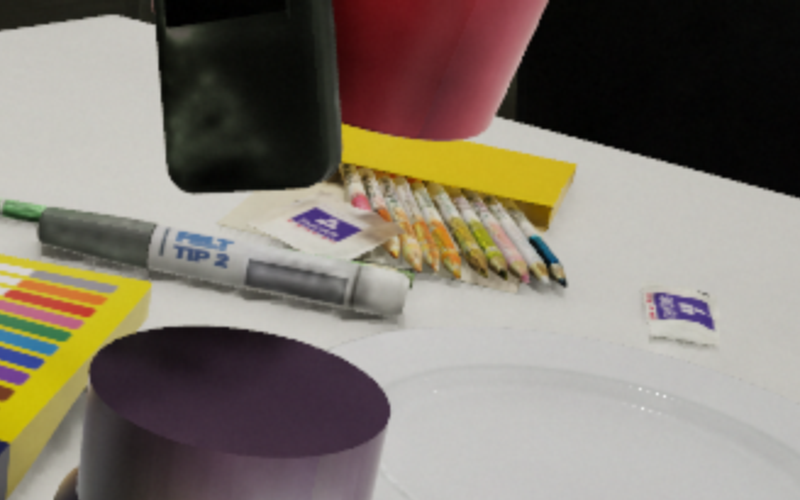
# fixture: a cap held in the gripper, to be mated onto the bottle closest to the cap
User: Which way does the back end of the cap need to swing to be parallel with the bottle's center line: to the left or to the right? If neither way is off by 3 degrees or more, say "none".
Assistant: left

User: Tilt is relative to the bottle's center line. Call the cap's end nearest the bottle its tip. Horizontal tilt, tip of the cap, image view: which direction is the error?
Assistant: Left

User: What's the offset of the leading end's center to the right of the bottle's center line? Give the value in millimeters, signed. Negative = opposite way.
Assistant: 3.7

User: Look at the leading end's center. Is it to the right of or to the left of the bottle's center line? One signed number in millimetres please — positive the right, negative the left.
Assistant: 3.7

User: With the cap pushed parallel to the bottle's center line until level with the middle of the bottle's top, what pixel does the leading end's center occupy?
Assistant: [276, 319]

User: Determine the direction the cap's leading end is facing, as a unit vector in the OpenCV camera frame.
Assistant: [-0.29, 0.79, 0.54]

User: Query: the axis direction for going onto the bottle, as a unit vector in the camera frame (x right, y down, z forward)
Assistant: [-0.11, 0.88, 0.47]

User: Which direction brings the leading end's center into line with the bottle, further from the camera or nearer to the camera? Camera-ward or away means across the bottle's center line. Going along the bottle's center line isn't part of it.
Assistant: nearer

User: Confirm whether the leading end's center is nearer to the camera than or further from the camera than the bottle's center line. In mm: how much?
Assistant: 26.6 mm further

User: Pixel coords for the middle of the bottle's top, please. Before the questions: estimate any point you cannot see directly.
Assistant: [240, 384]

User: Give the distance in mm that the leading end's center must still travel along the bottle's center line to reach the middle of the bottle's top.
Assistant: 39.7 mm

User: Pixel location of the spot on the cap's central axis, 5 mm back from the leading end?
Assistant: [334, 23]

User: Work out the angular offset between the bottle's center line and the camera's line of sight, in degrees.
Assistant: 67

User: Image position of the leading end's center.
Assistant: [321, 57]

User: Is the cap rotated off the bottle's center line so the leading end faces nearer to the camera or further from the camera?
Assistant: further
